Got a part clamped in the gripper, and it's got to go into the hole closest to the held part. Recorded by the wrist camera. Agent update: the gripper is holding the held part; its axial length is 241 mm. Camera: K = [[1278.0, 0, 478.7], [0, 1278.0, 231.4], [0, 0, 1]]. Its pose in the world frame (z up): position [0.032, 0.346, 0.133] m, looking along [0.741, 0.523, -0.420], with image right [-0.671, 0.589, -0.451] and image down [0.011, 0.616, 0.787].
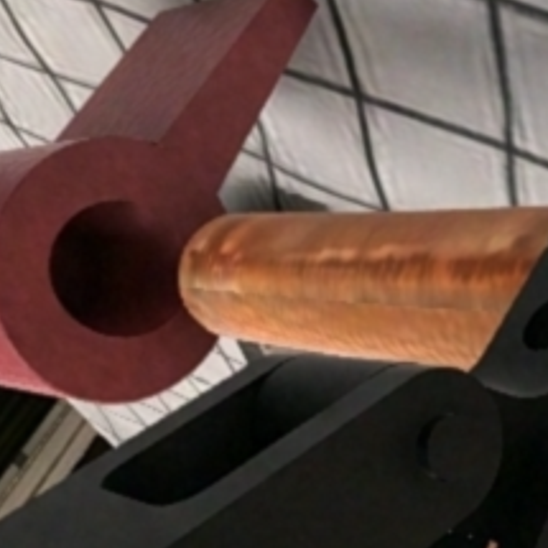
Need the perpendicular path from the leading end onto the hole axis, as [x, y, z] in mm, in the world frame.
[0.0, -16.0, 10.7]

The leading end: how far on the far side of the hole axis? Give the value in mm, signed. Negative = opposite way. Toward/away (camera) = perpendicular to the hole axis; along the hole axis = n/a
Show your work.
Leading end at (238, 275), hole at (123, 269)
Gap along the axis ≈ 8.3 mm
Pushed straight in, it lands at (215, 275)
Its miss has a component of 92.2 px to the far side
Scale that way ≈ 4.79 px/mm
Offset = 92.2 / 4.79 = 19.2 mm
=> 19.2

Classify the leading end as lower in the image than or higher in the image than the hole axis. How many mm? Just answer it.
Lower, 0.6 mm

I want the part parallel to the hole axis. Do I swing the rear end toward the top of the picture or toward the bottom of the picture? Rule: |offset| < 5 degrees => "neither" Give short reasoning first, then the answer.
Leading end at (238, 275)
50 mm back along its center line: (386, 283)
If it were straight, that would be at (404, 280)
The difference has a component of 3.3 px toward the bottom of the picture
At about 6.3 px/mm, that's 3.3 / 6.3 = 0.5 mm
Its rear end leans asin(0.5 / 50) = 1° that way, so its leading end points toward the top of the picture
=> neither

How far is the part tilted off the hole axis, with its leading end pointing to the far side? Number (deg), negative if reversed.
4

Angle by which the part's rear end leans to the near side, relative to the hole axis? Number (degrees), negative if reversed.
4

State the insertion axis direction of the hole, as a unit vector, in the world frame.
[1.00, 0.00, 0.00]

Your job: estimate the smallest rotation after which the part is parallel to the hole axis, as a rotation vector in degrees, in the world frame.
[0, -3, -3]

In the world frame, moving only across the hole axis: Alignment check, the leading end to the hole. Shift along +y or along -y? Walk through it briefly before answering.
Move toward the bottom of the picture ≈ -0.6 mm, along [0.00, 0.58, 0.81]
Move to the far side ≈ -19.2 mm, along [0.00, 0.81, -0.58]
y: -0.6 × 0.58 + -19.2 × 0.81 = -15.9 mm
=> -y
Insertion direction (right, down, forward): [-0.67, 0.01, 0.74]
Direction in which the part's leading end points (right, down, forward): [-0.62, 0.00, 0.79]
